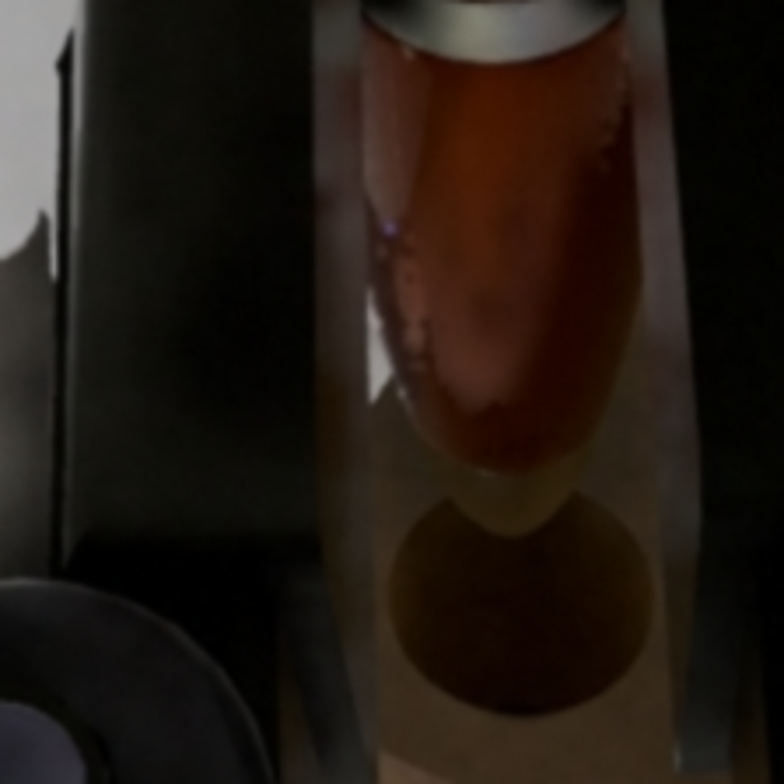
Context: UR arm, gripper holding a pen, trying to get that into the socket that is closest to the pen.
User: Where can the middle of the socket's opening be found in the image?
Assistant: (520, 594)

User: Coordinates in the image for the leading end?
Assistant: (510, 504)

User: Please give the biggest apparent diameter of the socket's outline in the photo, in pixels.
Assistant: 267

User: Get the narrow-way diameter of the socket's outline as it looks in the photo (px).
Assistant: 235

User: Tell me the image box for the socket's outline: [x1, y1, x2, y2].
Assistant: [387, 479, 654, 716]

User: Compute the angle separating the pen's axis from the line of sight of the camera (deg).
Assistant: 23

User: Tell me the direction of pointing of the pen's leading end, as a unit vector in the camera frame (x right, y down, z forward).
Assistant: [0.04, 0.51, 0.86]

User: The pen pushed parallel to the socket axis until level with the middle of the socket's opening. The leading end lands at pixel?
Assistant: (509, 530)

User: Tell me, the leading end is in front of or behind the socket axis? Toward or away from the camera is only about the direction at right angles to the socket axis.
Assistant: Behind

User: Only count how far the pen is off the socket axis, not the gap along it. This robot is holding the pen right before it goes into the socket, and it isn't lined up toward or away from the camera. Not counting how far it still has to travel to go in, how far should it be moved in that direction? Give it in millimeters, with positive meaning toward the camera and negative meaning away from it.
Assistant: +3.9 mm

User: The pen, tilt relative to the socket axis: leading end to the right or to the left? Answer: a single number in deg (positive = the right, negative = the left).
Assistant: 1

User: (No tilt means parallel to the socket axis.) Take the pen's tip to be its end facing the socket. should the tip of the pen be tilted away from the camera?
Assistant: no

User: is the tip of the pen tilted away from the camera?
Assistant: yes
